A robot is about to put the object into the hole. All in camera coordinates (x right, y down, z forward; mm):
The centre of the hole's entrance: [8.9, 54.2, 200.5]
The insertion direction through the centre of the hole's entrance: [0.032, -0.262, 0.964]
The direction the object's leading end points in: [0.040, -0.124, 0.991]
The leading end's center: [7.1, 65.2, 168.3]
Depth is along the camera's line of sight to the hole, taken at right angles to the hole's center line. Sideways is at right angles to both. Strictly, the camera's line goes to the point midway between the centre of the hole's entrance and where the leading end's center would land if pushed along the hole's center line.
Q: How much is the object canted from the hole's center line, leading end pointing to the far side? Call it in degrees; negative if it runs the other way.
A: 8

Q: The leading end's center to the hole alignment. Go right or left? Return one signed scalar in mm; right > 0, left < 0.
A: 0.8

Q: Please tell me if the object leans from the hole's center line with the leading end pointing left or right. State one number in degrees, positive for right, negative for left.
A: 0

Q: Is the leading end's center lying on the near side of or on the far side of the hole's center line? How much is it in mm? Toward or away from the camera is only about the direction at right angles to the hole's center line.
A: 2.1 mm to the far side
